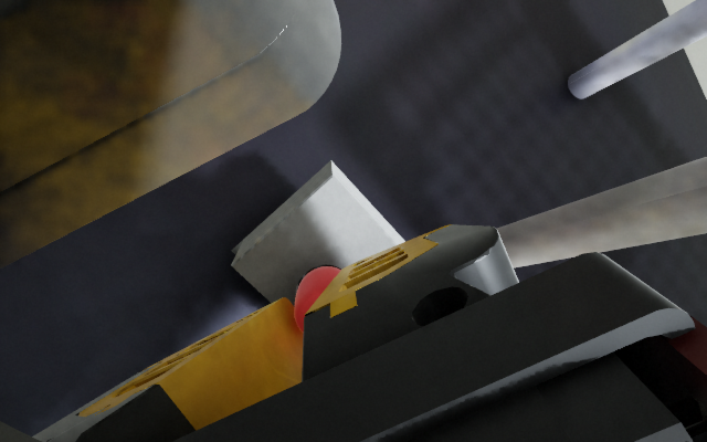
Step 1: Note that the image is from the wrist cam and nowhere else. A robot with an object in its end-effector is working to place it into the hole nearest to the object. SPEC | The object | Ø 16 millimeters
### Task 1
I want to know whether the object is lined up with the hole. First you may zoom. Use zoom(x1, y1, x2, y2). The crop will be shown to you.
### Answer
zoom(240, 190, 390, 340)
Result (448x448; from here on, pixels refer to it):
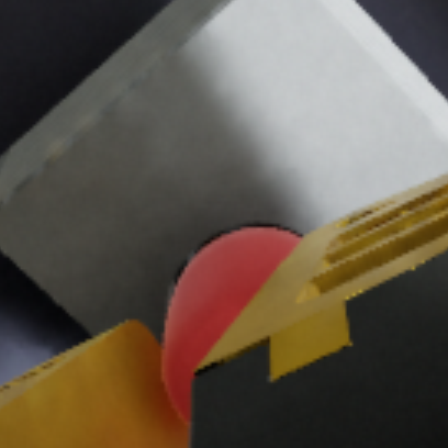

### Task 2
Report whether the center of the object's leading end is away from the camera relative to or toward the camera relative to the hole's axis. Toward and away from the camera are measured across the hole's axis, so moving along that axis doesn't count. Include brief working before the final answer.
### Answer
Leading end at [261, 309], hole at [257, 306]
Gap along the axis ≈ 10.1 mm
Pushed straight in, it lands at [260, 265]
Its miss has a component of 41.6 px toward the camera
Scale that way ≈ 9.31 px/mm
Offset = 41.6 / 9.31 = 4.5 mm
Final answer: toward

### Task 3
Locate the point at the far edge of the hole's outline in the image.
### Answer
[258, 387]

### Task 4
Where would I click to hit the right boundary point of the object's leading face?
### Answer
[350, 309]
